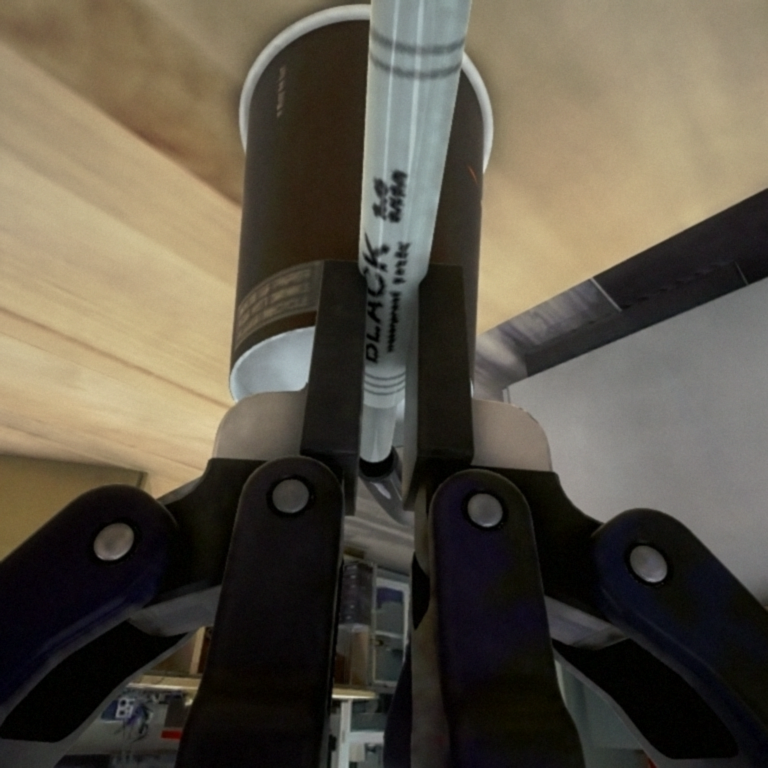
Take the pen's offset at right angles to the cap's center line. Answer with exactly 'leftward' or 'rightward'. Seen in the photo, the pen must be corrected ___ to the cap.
leftward
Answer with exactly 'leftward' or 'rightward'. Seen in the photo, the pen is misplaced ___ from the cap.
rightward
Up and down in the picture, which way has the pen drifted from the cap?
Down
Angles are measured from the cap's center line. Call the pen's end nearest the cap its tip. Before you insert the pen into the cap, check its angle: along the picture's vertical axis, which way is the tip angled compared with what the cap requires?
Down
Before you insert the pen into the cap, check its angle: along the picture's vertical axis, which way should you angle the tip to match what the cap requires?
Up
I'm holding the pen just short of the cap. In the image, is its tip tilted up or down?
Down
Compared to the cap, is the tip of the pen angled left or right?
Left.
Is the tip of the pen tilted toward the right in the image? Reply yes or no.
no
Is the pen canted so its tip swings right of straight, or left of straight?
Left
